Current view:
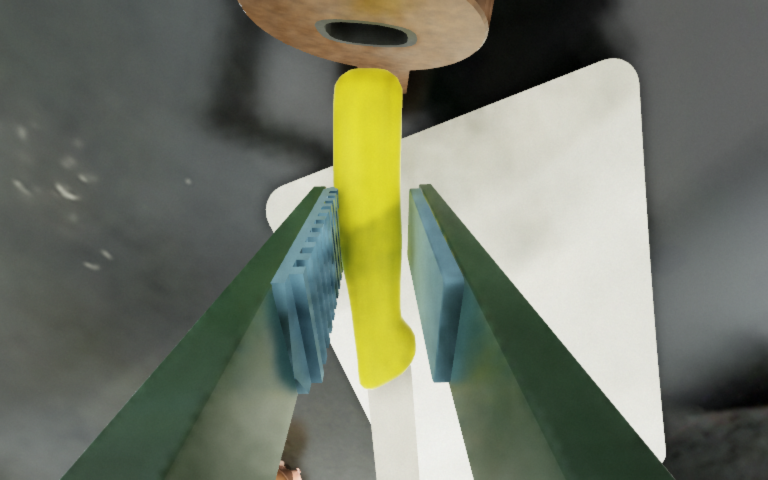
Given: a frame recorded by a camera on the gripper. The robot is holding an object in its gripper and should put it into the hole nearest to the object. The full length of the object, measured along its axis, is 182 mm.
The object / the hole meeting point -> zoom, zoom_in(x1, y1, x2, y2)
zoom_in(180, 0, 610, 430)
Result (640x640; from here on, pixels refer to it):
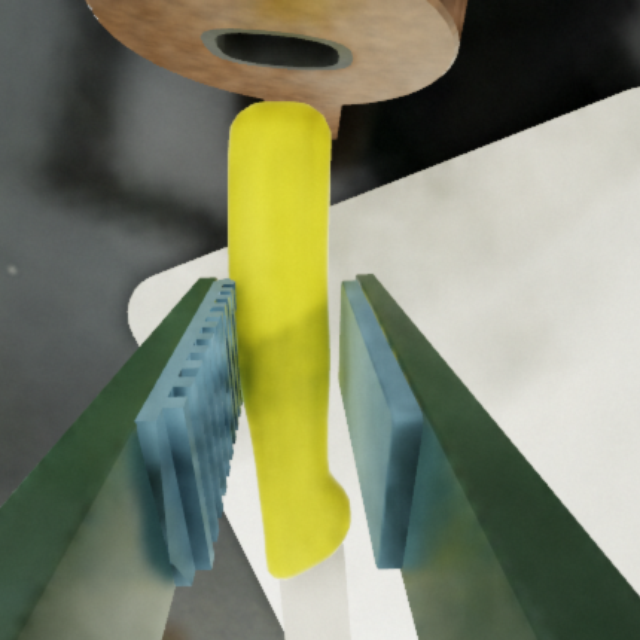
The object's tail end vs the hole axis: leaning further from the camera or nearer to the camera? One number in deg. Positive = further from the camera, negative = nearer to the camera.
-13
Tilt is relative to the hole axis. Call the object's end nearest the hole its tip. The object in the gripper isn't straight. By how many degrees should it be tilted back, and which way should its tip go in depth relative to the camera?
13°, tip toward the camera
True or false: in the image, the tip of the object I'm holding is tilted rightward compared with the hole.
False
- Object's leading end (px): (274, 103)
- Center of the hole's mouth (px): (277, 51)
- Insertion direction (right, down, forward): [0.11, -0.95, -0.29]
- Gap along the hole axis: 0.8 cm
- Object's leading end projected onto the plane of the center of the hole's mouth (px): (278, 52)
